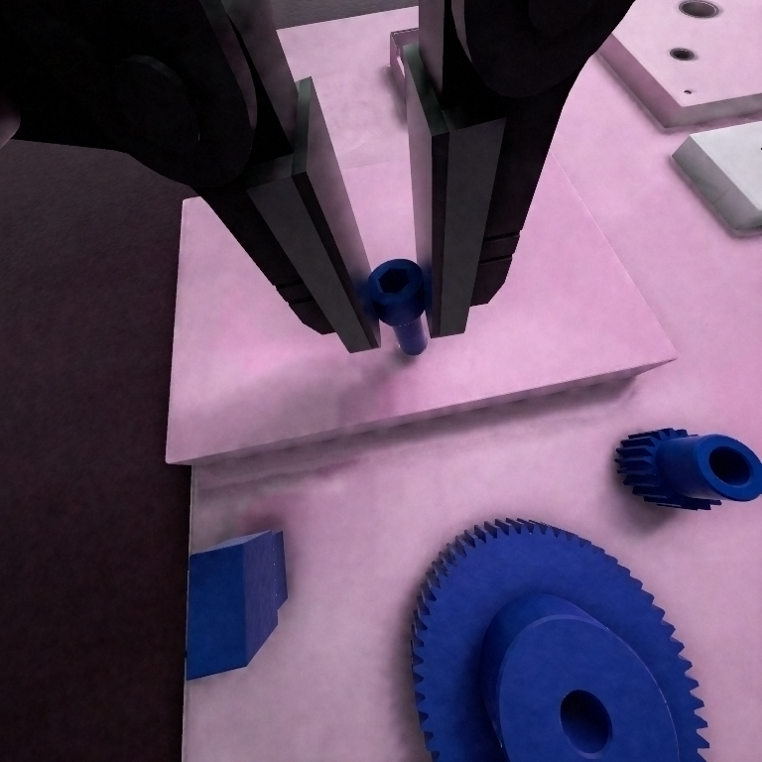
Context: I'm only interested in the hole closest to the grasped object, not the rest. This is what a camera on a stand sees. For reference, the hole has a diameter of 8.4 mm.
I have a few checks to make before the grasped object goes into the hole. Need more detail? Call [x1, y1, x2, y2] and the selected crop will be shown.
[340, 260, 480, 400]
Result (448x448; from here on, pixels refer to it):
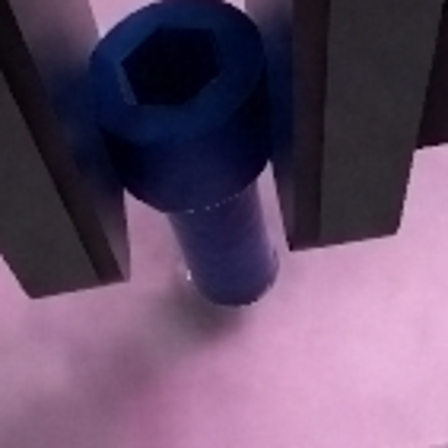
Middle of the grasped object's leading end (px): (233, 270)
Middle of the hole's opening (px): (232, 265)
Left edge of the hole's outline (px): (189, 259)
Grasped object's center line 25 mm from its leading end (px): (176, 83)
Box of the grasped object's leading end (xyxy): [191, 234, 275, 307]
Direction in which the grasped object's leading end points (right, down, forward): [0.26, 0.37, 0.89]
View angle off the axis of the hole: 27.4°
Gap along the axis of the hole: 2.3 mm
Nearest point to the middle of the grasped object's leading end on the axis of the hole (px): (234, 253)
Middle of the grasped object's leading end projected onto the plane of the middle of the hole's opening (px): (231, 281)

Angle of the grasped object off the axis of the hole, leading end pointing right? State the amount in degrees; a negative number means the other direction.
13.1

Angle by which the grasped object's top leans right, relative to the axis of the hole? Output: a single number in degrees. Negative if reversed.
-13.1

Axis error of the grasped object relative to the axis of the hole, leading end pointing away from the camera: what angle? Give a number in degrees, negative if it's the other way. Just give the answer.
-1.5

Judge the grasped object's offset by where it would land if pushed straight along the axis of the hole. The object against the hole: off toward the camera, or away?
toward the camera

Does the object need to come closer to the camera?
No.
